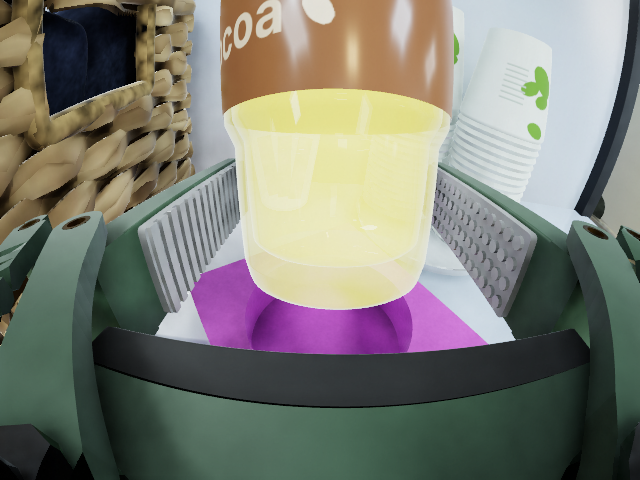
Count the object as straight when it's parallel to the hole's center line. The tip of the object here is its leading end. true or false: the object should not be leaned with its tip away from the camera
false

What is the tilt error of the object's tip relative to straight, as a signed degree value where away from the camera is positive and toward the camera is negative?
-23.4°

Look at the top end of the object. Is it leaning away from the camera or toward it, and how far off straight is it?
Away from the camera, 23.4 degrees

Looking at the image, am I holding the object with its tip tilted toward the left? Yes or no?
No

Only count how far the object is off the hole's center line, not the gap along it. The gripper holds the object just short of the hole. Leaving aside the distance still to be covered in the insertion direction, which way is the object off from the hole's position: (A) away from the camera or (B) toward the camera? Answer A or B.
A
